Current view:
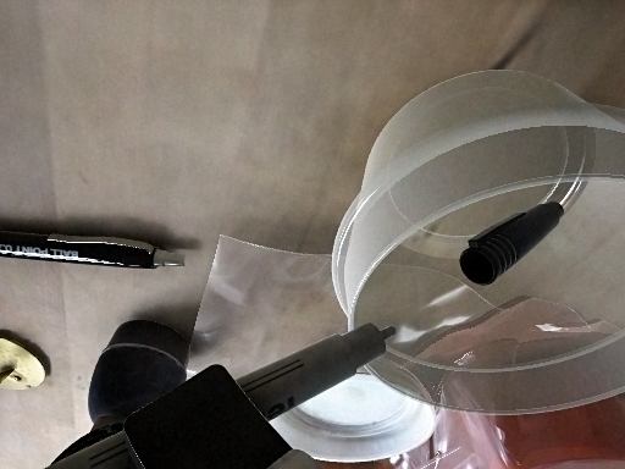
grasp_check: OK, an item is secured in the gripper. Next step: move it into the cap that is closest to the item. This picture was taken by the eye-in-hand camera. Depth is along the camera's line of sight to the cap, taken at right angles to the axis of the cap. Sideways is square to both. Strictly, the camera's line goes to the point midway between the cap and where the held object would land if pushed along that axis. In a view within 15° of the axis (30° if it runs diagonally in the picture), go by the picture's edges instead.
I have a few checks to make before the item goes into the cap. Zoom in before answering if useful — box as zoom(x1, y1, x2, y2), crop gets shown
zoom(280, 189, 560, 469)
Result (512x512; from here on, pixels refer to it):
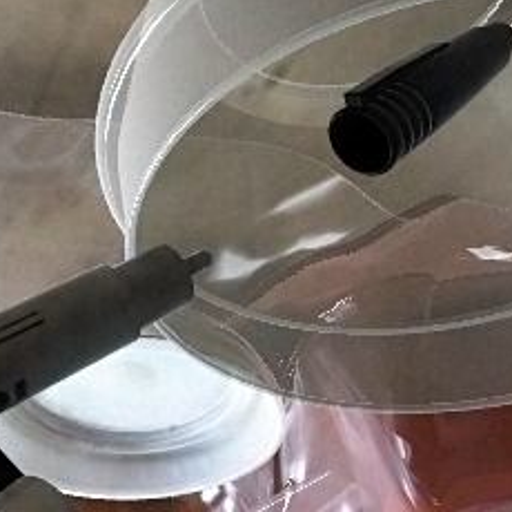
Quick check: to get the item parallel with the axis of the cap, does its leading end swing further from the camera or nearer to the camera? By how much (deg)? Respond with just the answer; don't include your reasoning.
3° further
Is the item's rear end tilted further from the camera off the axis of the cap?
yes
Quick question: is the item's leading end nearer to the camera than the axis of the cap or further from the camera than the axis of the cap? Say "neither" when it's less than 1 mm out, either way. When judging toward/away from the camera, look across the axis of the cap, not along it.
further
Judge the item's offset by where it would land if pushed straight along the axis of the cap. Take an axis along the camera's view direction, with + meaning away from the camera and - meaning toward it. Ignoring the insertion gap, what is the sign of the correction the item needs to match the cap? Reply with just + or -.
-
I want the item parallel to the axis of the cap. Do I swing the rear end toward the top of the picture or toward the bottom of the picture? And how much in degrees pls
8° down
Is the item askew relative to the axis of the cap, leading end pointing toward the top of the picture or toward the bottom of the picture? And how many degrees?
8° down
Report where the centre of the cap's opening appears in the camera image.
[359, 142]
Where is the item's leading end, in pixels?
[211, 255]
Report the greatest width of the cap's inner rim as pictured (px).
68
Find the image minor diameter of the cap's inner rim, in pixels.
50
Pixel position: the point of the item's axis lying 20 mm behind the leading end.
[97, 312]
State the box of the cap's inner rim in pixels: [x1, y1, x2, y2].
[330, 112, 390, 172]
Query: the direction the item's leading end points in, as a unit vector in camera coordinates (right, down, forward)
[0.84, -0.28, 0.46]
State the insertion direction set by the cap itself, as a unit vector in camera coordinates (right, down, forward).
[0.75, -0.37, 0.55]
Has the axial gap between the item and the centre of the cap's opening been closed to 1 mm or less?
no
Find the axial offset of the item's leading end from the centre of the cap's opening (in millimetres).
35.7
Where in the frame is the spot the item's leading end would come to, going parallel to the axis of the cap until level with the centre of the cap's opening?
[348, 153]
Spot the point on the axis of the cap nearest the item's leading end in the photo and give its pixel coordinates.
[221, 245]
